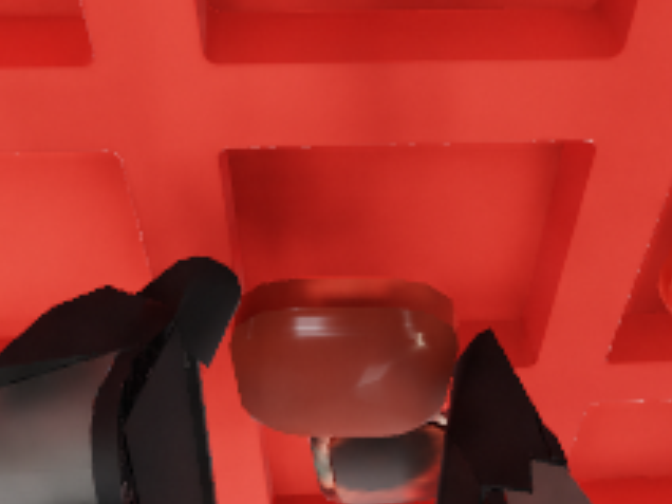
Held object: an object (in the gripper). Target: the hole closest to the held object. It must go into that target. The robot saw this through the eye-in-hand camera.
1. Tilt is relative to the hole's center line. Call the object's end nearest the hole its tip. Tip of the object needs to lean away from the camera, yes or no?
Yes
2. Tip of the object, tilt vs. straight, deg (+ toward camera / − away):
8°
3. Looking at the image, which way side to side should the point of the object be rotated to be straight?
Left
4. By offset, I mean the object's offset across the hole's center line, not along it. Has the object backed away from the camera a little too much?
Yes
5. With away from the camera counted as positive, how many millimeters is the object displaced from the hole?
3.9 mm
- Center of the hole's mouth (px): x=402, y=276
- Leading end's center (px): x=343, y=337
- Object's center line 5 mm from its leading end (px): x=343, y=366
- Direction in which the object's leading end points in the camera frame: [0.00, -0.86, 0.51]
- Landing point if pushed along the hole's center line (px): x=339, y=301
